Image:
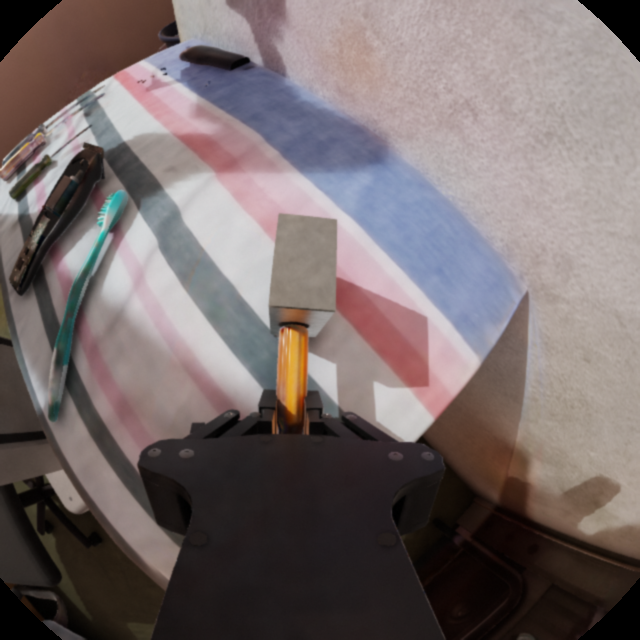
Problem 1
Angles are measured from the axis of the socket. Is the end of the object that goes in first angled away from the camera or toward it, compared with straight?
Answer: away
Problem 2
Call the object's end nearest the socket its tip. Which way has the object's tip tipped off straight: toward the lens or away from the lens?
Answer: Away from the lens, by 4°.
